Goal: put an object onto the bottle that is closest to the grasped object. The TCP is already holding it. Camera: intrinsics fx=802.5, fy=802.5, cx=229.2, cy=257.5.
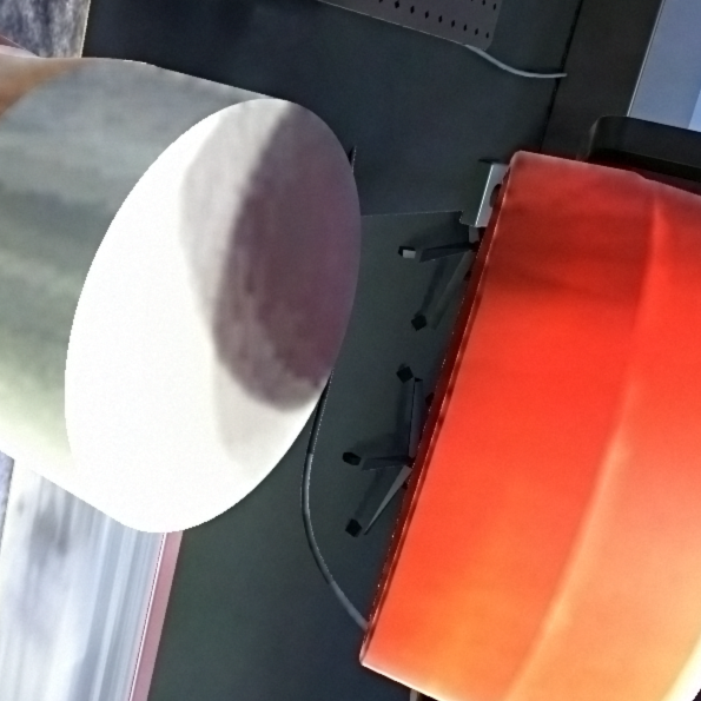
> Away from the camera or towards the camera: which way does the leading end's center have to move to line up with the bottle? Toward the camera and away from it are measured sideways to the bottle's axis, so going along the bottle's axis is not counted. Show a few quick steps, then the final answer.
Leading end at [434, 400], bottle at [245, 323]
Gap along the axis ≈ 25.6 mm
Pushed straight on, it lands at [291, 337]
Its miss has a component of 47.8 px away from the camera
Scale that way ≈ 3.36 px/mm
Offset = 47.8 / 3.36 = 14.2 mm
Answer: Towards
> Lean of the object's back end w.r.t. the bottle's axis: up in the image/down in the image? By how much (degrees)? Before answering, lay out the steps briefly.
Leading end at [434, 400]
30 mm back along its center line: [657, 473]
If it were straight, that would be at [658, 498]
The difference has a component of 24.3 px up in the image
At about 7.86 px/mm, that's 24.3 / 7.86 = 3.1 mm
Its back end leans asin(3.1 / 30) = 6° that way, so its leading end points down in the image
Answer: Up, 6°
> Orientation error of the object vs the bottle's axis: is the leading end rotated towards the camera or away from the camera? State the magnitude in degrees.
Towards, 20°
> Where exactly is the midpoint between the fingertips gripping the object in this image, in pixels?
[437, 394]
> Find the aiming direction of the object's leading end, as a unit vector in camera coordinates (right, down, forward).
[-0.92, -0.28, 0.26]
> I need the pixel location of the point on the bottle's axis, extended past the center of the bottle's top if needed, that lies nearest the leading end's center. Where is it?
[397, 390]
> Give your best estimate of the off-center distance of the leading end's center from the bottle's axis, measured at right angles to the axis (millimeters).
14.3 mm
